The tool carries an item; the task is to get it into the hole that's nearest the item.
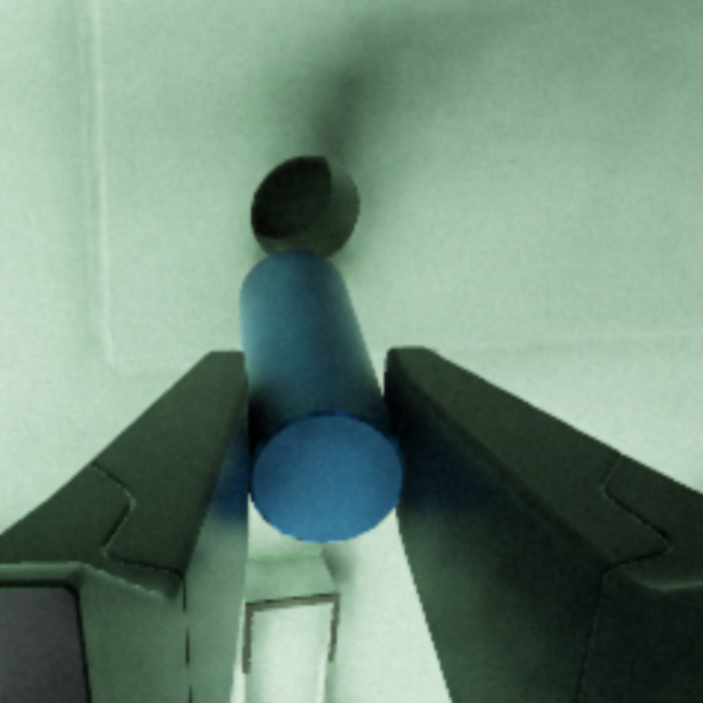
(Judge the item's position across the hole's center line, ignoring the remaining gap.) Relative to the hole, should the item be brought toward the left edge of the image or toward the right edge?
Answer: It should be brought toward the right edge.
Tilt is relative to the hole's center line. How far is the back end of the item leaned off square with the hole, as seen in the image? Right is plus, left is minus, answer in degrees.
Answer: -12°
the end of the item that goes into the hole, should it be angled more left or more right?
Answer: left
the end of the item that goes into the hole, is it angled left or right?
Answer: right
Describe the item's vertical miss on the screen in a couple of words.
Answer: Too far down
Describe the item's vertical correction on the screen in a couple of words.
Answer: Move it up
